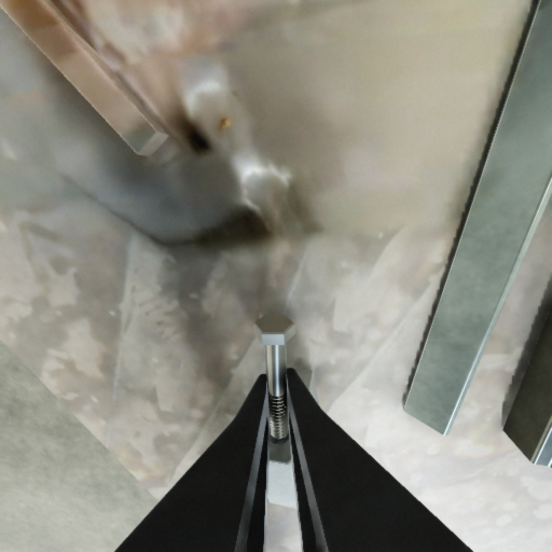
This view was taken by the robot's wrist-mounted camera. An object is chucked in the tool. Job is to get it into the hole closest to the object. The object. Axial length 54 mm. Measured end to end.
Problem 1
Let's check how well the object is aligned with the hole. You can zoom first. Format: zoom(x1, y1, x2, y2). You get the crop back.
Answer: zoom(220, 380, 330, 490)
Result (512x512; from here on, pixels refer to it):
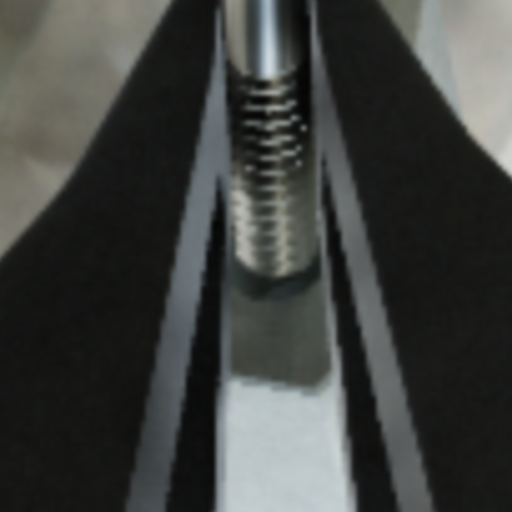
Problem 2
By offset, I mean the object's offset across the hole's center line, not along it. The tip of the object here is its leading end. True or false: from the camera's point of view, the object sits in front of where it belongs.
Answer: True
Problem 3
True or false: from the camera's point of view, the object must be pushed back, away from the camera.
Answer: True
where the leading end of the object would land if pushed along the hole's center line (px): [283, 267]
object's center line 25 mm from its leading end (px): [266, 33]
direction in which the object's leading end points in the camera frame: [0.04, 0.93, 0.37]
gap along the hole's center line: 3 mm
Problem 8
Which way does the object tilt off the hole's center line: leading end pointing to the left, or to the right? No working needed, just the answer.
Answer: left
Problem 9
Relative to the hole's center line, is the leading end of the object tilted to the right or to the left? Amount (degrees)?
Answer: left, 9°
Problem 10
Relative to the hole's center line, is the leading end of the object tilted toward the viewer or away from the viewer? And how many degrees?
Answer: away, 4°
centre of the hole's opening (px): [277, 248]
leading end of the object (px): [276, 243]
